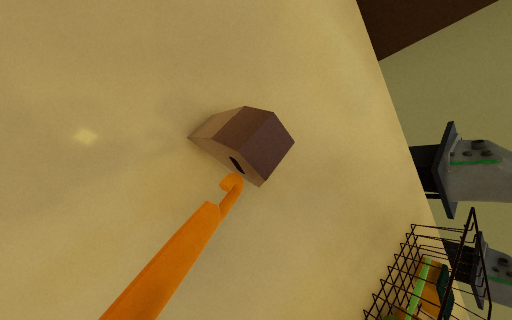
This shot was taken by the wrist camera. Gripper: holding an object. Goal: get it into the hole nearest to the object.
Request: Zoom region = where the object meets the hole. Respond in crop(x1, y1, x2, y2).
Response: crop(120, 120, 270, 270)
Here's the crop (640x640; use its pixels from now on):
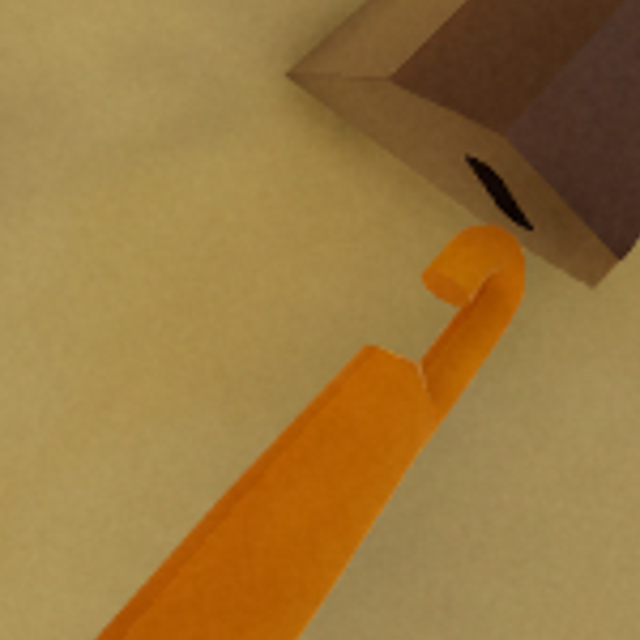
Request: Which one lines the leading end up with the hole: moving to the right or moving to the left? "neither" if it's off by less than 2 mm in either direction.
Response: Left
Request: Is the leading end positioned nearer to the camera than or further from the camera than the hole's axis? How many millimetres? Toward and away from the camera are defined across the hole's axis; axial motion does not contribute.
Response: Unclear from this view: somewhere between 7.0 mm nearer and 4.0 mm further. I'd look again from closer, or from another side.
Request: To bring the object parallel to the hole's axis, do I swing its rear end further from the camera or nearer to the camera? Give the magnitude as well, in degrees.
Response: 23 degrees further
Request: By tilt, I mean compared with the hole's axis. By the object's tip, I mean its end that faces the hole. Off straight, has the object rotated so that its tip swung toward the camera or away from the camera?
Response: Away from the camera
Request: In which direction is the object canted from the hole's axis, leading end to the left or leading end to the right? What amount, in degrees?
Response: 1 degree left
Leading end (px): (512, 245)
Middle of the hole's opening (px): (499, 194)
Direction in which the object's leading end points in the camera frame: [0.44, -0.58, 0.69]
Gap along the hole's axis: 5.4 mm
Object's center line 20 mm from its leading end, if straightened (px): (413, 364)
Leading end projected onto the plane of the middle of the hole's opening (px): (536, 216)
